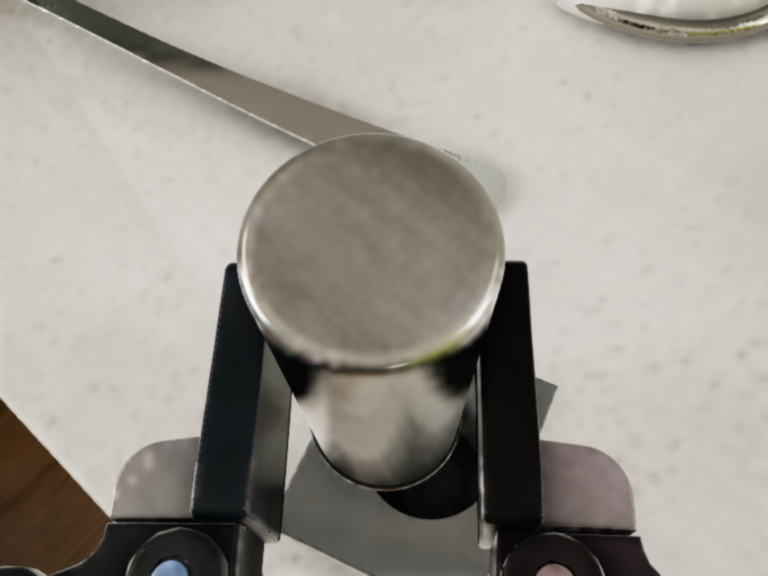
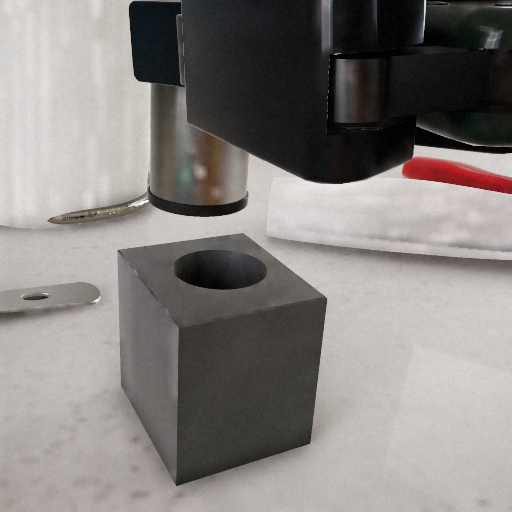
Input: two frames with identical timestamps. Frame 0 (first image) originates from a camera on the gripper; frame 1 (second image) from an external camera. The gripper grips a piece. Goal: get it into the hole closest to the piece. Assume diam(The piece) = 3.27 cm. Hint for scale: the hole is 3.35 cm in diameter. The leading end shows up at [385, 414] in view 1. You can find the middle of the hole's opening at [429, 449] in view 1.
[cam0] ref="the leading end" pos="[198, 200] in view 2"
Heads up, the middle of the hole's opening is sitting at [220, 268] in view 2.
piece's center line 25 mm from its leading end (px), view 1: [382, 381]
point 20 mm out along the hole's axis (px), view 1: [431, 431]
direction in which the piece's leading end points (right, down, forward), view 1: [0.02, 0.41, 0.91]
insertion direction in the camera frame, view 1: [0.04, 0.41, 0.91]
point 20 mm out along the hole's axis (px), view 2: [222, 215]
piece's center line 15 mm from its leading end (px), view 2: [199, 155]
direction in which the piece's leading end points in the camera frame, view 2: [-0.07, 0.92, 0.39]
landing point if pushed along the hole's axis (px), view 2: [196, 275]
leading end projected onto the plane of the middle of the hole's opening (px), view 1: [389, 441]

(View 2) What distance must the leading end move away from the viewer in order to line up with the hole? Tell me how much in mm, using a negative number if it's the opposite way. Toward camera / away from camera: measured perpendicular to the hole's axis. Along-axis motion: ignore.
6.2

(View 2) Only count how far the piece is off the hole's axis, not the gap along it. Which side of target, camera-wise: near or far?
Near.

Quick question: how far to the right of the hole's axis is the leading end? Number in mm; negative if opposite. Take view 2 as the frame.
-8.2

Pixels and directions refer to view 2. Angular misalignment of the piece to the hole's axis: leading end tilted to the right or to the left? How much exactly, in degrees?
1° left
